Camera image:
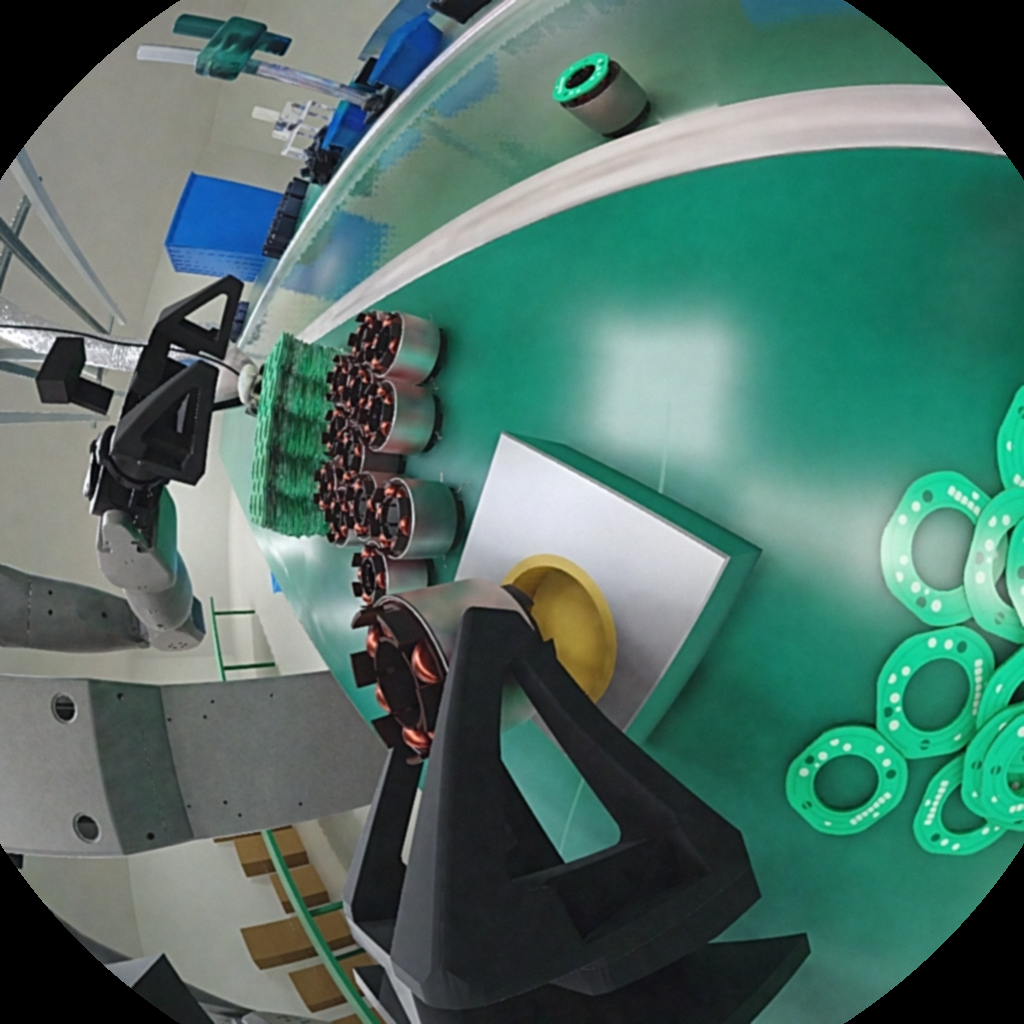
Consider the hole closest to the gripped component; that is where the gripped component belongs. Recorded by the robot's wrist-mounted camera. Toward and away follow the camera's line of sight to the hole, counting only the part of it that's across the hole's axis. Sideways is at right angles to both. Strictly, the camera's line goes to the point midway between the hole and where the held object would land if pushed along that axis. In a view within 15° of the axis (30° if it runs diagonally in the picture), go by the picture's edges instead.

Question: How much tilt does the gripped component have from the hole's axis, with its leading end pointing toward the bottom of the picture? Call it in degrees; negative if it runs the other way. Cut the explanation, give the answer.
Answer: -6
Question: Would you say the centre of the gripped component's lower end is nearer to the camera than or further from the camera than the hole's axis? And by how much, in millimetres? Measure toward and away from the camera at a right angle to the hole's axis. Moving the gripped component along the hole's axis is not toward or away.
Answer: 3 mm nearer
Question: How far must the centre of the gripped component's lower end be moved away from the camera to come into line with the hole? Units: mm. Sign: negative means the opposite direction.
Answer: 3
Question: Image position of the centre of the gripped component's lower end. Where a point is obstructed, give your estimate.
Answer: (505, 647)
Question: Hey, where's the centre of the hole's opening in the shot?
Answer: (546, 636)
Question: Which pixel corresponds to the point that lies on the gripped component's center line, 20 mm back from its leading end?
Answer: (451, 666)
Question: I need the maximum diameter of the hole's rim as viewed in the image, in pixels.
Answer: 141
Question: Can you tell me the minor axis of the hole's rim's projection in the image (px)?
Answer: 103
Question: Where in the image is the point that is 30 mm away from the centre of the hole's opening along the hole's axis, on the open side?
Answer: (476, 653)
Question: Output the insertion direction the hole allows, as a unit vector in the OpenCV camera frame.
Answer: [0.74, 0.03, 0.67]
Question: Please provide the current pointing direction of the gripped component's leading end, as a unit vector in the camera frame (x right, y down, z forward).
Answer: [0.73, -0.07, 0.68]
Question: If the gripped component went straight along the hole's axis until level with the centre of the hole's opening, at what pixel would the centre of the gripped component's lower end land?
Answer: (553, 635)
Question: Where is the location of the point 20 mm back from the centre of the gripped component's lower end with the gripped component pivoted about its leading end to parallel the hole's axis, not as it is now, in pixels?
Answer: (450, 659)
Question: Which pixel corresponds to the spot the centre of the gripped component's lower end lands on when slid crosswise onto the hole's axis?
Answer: (499, 648)
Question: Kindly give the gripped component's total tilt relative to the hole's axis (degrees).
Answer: 6
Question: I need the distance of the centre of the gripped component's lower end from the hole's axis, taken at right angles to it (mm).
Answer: 3
